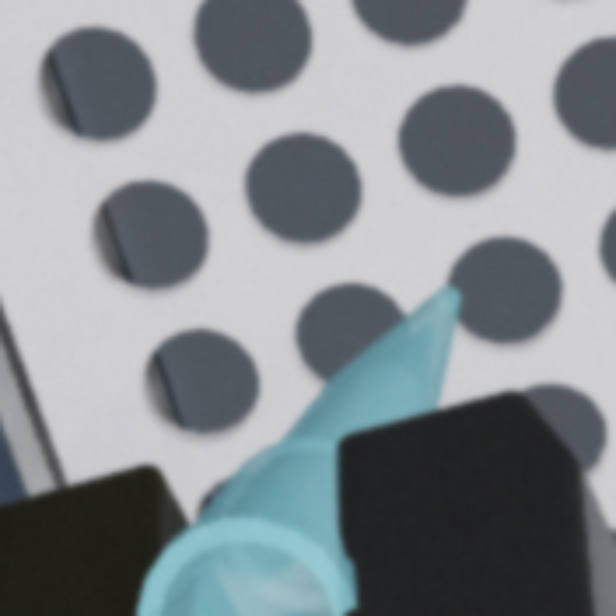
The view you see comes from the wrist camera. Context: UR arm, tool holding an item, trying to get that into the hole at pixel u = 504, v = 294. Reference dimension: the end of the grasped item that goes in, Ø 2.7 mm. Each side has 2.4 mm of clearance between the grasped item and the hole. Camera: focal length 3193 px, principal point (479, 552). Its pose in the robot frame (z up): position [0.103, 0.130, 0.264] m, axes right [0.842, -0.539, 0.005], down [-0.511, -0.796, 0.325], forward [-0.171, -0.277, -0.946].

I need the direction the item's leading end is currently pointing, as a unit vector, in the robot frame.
[0.07, -0.11, -0.99]

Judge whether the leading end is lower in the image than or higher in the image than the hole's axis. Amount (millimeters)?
higher, 2.8 mm

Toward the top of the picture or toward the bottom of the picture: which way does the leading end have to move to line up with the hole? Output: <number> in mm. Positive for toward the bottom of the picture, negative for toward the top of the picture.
2.8

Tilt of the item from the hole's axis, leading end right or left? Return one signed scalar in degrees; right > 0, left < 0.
7

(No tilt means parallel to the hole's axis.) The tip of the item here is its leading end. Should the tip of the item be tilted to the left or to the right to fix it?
The tip should be tilted to the left.

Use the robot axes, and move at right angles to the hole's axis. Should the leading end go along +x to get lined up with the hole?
yes

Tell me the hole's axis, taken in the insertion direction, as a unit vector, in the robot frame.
[0.00, 0.00, -1.00]

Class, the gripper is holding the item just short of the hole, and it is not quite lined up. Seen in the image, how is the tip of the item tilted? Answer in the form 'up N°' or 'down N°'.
down 3°

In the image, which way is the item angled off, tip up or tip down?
Tip down
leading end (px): (448, 298)
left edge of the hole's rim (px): (445, 294)
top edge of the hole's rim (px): (504, 237)
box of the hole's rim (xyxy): [446, 237, 563, 351]
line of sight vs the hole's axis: 14 degrees
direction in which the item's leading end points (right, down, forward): [0.11, -0.27, 0.96]
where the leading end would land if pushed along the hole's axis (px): (448, 253)
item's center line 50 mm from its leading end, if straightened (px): (444, 561)
